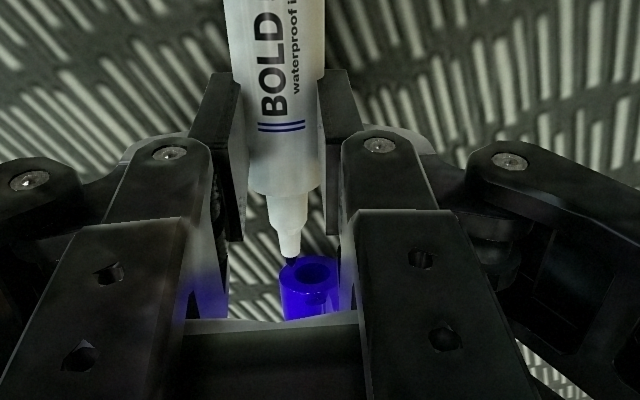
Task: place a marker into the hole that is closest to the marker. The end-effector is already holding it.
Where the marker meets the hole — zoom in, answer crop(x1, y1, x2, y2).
crop(230, 200, 350, 320)
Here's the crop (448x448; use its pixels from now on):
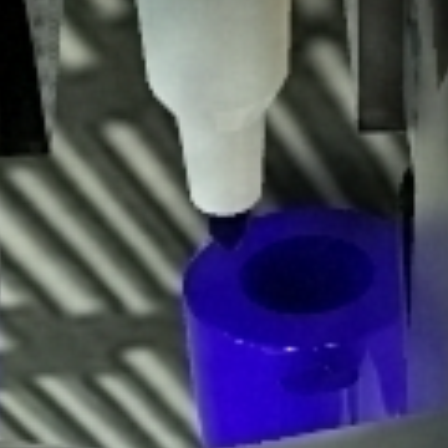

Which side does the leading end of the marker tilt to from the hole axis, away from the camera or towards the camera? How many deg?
0°

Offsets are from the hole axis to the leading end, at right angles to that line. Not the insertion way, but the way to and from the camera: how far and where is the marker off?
0.7 mm too close to the camera

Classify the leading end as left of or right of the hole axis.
left

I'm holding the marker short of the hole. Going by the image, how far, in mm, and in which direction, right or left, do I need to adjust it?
6.8 mm, right
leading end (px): (229, 250)
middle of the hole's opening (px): (306, 275)
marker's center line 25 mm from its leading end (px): (216, 51)
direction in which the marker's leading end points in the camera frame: [0.00, 0.73, 0.68]
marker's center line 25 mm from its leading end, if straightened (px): (218, 50)
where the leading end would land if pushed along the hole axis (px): (231, 285)
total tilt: 0°
